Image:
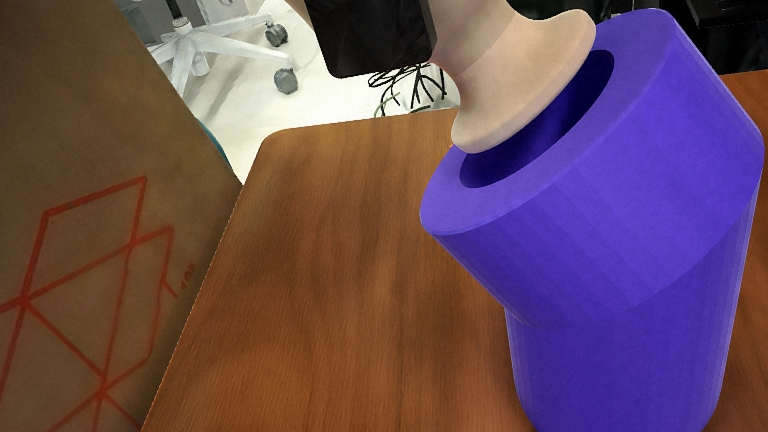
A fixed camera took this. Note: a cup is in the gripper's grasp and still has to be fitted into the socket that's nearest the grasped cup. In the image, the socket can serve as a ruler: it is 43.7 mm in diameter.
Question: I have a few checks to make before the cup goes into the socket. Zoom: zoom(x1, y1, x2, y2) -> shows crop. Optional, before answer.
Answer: zoom(440, 0, 740, 300)
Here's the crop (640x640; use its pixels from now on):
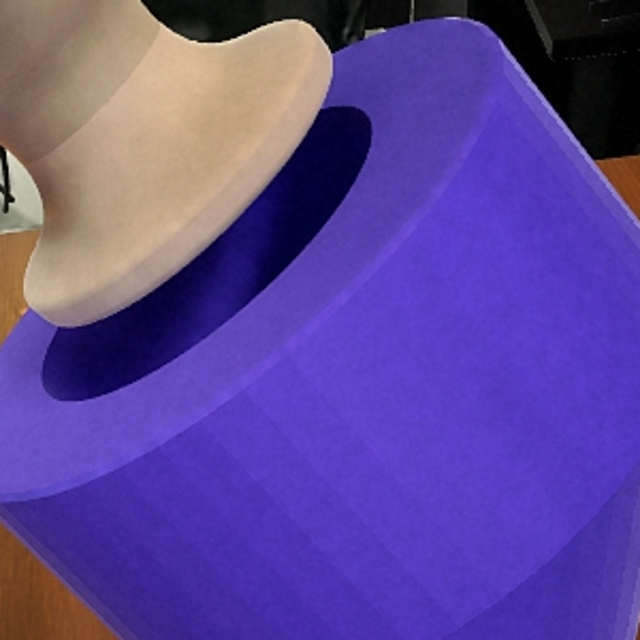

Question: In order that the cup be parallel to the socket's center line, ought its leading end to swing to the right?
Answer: no

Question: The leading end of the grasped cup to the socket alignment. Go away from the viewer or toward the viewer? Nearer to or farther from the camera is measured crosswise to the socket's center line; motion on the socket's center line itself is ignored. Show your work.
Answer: Leading end at [184, 190], socket at [195, 252]
Gap along the axis ≈ 4.3 mm
Pushed straight in, it lands at [209, 218]
Its miss has a component of 16.7 px away from the viewer
Scale that way ≈ 2.82 px/mm
Offset = 16.7 / 2.82 = 5.9 mm
=> toward

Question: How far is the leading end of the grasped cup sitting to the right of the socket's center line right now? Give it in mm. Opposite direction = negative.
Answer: 3.4

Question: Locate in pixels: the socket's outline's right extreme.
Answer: [361, 108]

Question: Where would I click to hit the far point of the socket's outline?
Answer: [159, 208]

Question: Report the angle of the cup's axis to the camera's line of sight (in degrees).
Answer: 73°

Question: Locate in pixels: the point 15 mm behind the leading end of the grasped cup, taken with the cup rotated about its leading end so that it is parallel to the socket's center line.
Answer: [95, 89]

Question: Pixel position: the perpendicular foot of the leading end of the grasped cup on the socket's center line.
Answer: [170, 223]
